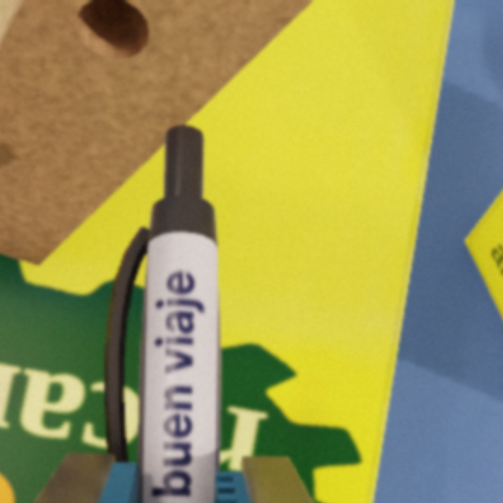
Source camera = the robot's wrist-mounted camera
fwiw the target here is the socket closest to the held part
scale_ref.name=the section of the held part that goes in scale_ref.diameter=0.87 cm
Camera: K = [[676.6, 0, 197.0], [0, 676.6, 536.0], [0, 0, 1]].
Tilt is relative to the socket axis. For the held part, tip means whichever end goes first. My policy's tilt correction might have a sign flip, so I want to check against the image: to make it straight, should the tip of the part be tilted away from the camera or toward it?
The tip should be tilted away from the camera.

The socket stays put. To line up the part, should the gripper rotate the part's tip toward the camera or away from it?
Rotate the tip 3° away from the camera.

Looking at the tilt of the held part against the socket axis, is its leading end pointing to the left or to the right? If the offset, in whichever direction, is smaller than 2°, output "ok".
ok

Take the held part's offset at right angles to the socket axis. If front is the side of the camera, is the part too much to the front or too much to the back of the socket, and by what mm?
Too much to the back, 2.4 mm.

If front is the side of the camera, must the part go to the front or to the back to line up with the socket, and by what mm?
To the front, 2.4 mm.

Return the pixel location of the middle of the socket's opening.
(112, 29)

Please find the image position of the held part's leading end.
(184, 137)

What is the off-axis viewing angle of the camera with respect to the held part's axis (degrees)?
57°

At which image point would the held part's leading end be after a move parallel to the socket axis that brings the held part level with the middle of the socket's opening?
(186, 52)

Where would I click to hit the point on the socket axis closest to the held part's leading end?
(109, 117)

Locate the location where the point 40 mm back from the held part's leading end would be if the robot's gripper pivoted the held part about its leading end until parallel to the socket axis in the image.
(176, 435)
